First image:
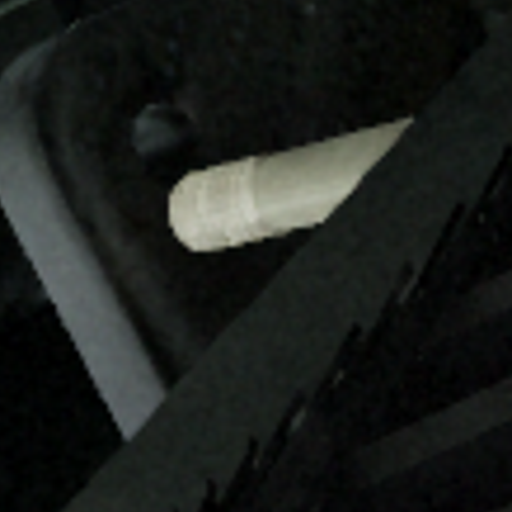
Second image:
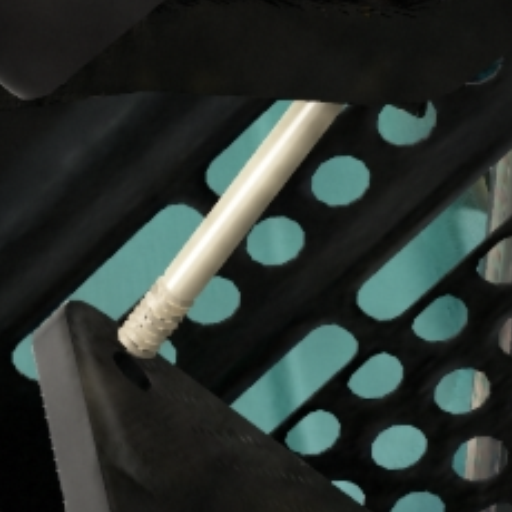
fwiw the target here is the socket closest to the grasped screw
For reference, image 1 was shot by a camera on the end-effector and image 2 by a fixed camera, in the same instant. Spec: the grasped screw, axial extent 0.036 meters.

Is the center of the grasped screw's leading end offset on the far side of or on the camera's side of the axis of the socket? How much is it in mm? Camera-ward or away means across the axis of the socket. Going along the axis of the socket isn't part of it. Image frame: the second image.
camera's side, 4 mm
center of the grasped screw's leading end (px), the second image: (133, 347)
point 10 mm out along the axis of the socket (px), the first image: (315, 71)

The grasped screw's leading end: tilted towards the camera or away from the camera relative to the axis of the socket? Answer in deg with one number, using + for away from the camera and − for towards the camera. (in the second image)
12

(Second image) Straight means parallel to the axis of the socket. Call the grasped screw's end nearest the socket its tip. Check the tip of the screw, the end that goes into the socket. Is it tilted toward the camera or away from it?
Away from it
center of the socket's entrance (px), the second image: (131, 371)
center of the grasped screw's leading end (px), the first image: (196, 212)
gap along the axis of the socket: 3 mm
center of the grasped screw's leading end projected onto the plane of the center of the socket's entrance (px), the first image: (157, 232)
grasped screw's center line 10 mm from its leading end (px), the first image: (325, 181)
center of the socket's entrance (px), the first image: (169, 148)

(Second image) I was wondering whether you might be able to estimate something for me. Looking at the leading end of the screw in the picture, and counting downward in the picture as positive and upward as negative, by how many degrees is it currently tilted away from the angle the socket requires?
+9°
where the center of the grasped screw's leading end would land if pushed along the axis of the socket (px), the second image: (108, 370)
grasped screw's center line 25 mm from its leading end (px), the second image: (311, 113)
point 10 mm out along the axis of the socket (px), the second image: (221, 289)

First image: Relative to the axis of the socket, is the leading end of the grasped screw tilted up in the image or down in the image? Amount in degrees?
up, 6 degrees

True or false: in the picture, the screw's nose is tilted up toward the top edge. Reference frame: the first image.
True

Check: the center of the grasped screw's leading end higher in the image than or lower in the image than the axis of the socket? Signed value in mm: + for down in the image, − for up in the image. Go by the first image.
3
